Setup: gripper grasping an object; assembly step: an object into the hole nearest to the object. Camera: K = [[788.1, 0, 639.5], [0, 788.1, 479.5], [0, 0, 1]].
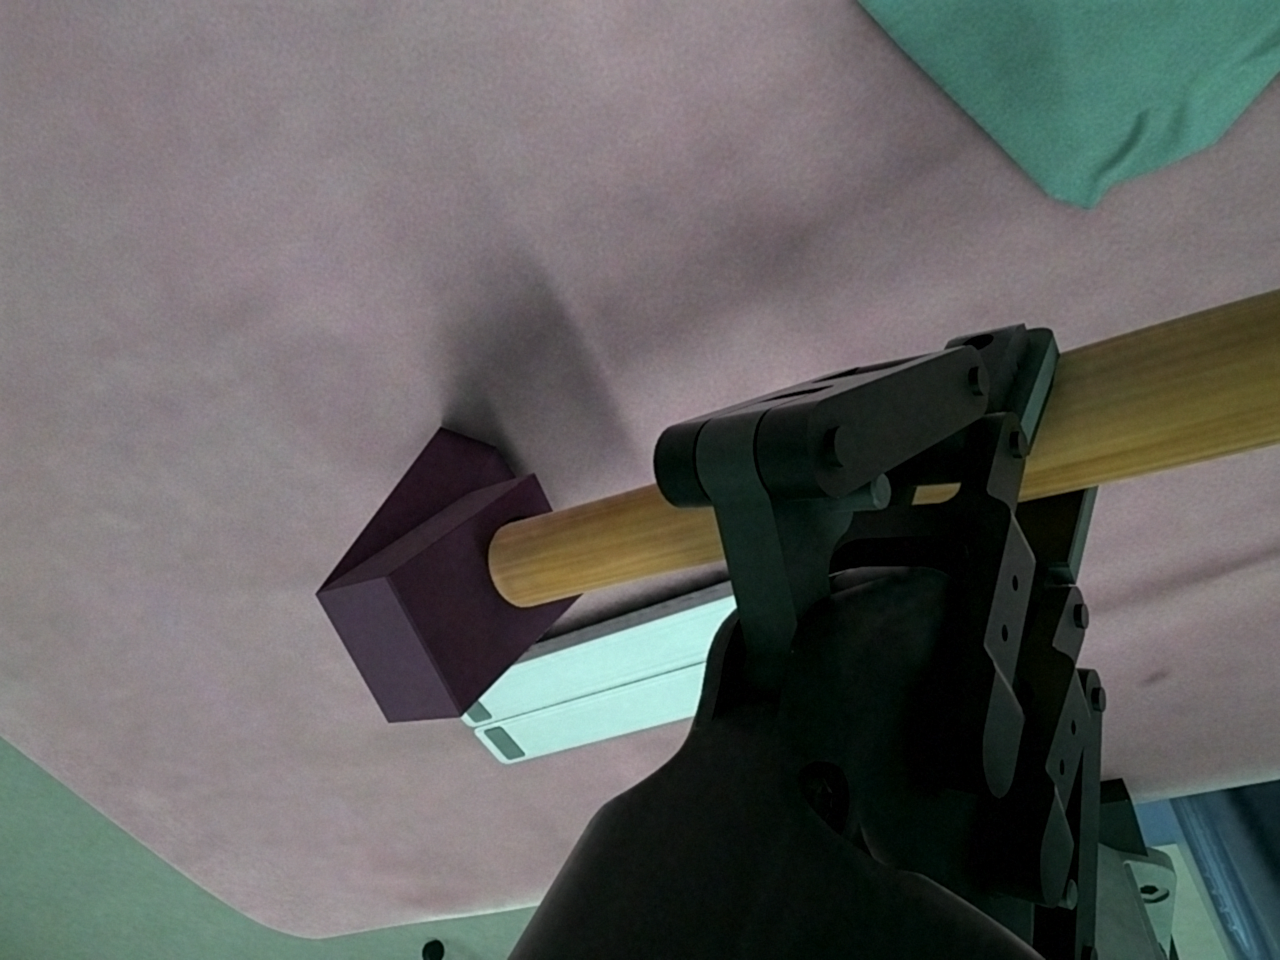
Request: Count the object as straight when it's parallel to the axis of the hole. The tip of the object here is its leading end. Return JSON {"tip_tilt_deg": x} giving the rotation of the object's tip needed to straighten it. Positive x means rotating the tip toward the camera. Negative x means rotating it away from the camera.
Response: {"tip_tilt_deg": -4}
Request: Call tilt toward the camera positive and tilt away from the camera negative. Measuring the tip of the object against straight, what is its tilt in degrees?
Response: +4°
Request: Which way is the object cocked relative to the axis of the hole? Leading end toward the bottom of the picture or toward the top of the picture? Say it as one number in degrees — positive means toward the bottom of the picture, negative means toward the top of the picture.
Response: 1
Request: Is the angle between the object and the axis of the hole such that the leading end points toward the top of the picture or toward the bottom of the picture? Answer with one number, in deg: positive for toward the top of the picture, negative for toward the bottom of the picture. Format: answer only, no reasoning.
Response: -1
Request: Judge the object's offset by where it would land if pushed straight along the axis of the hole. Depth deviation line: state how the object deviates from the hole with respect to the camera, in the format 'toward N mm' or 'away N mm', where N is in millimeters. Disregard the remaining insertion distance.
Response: toward 14 mm
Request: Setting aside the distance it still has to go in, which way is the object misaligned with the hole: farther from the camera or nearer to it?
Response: Nearer
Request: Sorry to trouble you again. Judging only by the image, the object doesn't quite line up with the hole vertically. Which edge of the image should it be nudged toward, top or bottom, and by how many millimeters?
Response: Top, 2 mm
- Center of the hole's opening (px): [526, 556]
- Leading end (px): [515, 565]
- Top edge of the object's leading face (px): [506, 525]
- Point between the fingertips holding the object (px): [1022, 425]
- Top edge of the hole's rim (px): [517, 515]
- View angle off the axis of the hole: 47°
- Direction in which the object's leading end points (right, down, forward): [-0.83, 0.25, 0.50]
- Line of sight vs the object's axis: 49°
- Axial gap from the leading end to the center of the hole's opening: 0.7 cm
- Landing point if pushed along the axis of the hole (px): [499, 569]
